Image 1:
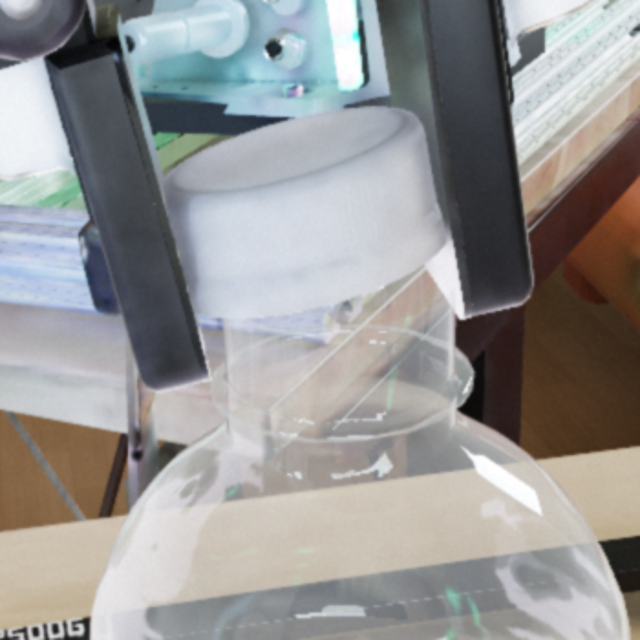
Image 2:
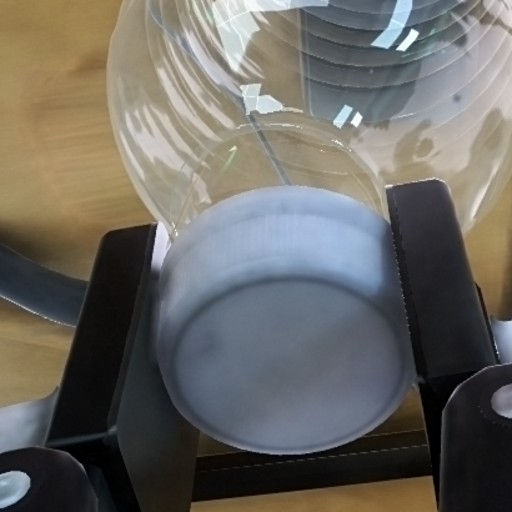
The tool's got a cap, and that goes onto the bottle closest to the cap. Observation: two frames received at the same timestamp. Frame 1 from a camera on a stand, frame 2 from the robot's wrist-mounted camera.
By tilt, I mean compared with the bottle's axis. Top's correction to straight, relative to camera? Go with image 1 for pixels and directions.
2° toward the camera.
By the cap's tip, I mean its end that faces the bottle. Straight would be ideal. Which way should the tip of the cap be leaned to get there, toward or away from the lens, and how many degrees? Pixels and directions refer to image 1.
Away from the lens, 2°
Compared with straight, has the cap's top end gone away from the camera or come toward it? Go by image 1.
Away
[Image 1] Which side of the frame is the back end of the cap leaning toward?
Left
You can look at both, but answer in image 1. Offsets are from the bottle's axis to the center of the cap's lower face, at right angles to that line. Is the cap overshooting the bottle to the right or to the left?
left
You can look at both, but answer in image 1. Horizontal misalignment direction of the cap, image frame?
left
